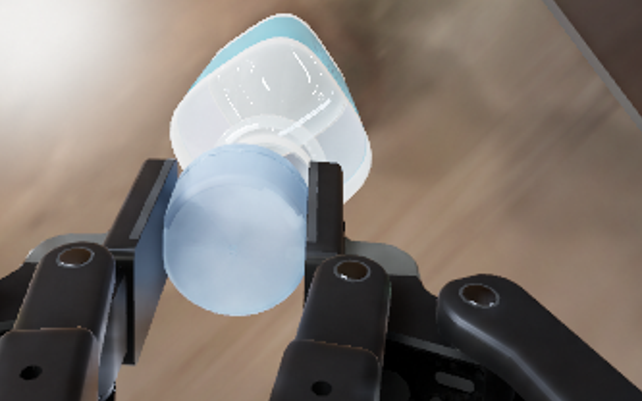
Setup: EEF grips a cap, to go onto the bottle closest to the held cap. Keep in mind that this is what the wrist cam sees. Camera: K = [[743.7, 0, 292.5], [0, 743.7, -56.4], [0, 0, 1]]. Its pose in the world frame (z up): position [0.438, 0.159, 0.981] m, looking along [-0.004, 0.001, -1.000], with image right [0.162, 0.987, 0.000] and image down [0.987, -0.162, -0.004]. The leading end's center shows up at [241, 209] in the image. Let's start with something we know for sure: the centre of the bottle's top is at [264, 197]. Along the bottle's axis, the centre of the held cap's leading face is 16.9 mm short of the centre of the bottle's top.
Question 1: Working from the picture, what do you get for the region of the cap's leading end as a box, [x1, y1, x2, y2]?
[171, 142, 312, 274]
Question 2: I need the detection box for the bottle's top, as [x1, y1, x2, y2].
[209, 142, 320, 253]
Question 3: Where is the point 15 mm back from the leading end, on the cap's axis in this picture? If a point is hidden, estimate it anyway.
[234, 247]
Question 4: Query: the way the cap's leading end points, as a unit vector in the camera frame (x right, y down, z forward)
[0.03, -0.15, 0.99]
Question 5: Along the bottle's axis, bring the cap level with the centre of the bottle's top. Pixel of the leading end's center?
[246, 184]
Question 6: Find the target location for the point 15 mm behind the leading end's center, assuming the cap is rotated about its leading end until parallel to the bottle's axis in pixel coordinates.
[236, 235]
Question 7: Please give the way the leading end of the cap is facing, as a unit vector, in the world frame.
[-0.15, 0.05, -0.99]
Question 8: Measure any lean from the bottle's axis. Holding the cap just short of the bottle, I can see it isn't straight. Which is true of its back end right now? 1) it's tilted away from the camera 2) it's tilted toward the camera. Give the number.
1
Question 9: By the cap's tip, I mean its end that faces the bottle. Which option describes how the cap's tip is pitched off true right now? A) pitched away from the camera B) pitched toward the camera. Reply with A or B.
B
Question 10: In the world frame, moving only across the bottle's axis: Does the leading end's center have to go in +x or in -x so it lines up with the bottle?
+x
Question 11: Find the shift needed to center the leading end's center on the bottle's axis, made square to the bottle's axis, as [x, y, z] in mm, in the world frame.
[3.8, 3.8, 0.0]
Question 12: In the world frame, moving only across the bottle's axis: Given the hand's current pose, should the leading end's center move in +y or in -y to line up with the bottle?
+y
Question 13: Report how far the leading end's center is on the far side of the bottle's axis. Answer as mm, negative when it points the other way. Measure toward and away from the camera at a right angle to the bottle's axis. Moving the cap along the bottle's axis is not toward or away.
-2
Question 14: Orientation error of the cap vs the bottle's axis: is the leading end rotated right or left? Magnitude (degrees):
right, 0.2°
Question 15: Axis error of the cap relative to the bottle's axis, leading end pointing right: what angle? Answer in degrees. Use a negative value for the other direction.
+0.2
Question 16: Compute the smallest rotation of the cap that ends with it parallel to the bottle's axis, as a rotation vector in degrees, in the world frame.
[-3, -8, 0]
